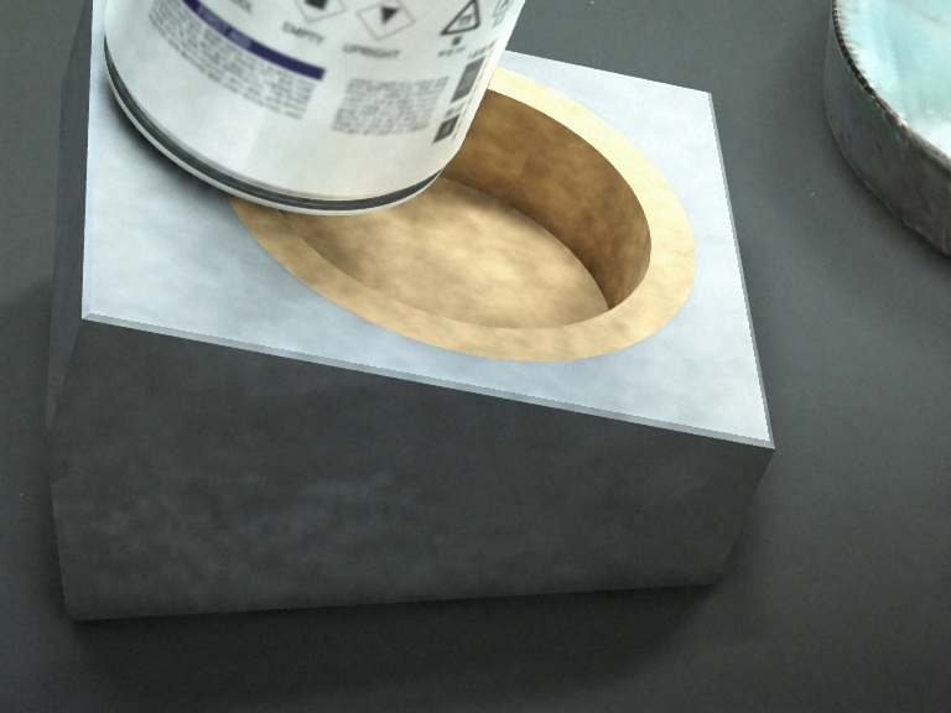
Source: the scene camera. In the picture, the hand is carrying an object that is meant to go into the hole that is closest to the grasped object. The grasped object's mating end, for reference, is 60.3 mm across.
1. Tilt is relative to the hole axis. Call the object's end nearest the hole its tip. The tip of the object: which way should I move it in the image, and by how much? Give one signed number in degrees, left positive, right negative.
-3°

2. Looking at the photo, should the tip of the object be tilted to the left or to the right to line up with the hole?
To the right.

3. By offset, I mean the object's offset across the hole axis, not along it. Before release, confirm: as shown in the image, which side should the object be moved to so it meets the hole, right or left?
Right

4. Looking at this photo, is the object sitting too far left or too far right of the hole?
It's sitting too far left.

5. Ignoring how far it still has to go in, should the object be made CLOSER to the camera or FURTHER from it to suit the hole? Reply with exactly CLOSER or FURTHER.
CLOSER

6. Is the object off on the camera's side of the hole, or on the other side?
the other side

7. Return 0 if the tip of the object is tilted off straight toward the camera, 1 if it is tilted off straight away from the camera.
1

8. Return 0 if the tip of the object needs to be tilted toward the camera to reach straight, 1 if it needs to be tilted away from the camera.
0
